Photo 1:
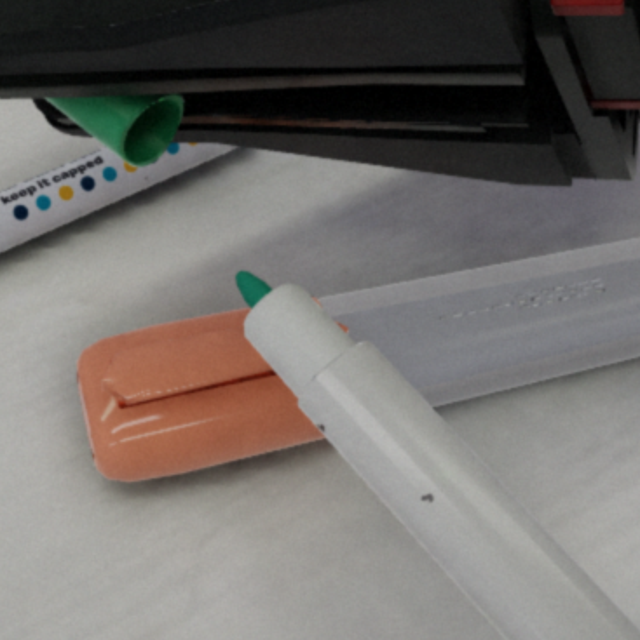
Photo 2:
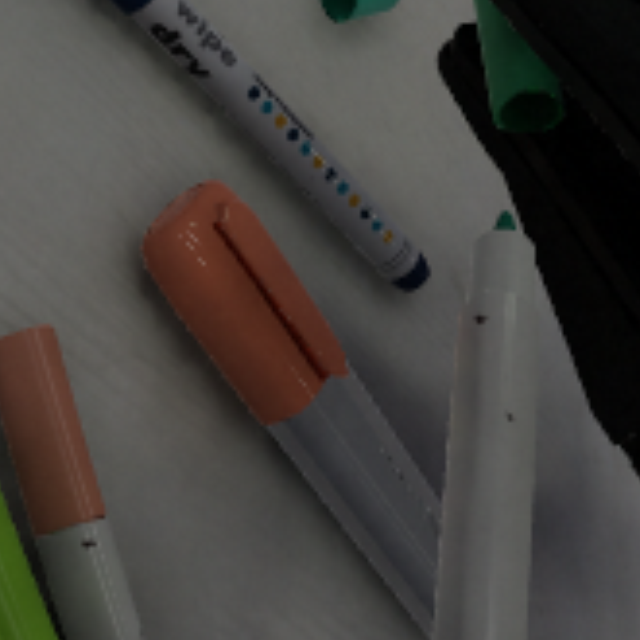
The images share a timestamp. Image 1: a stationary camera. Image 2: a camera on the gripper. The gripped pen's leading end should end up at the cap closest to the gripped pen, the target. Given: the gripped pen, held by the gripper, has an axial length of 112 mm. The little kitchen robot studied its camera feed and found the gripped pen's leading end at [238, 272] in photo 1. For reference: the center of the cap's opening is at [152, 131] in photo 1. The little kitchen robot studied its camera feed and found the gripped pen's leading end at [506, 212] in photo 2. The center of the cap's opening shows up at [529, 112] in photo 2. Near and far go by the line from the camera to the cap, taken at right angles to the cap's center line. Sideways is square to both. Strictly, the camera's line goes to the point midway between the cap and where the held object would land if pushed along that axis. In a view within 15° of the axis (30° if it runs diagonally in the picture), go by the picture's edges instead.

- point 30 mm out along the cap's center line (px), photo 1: [314, 255]
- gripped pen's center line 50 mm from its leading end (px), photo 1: [514, 576]
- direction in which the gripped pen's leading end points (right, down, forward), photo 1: [-0.66, -0.66, 0.35]
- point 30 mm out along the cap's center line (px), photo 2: [556, 258]
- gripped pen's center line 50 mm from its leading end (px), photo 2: [486, 519]
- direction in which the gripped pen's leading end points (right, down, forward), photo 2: [0.06, -0.93, 0.37]
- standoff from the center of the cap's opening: 22.9 mm
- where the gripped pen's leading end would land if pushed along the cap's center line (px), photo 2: [488, 102]
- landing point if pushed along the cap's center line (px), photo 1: [118, 176]
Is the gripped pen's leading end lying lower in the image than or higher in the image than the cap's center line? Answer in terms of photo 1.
lower
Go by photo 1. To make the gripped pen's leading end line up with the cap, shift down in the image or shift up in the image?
up
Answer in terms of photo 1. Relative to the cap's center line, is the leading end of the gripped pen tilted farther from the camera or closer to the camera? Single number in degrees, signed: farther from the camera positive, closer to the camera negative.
-5
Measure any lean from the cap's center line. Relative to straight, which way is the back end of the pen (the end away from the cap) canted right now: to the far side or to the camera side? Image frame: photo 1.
Far side
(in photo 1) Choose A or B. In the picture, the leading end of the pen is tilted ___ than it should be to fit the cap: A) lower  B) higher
B
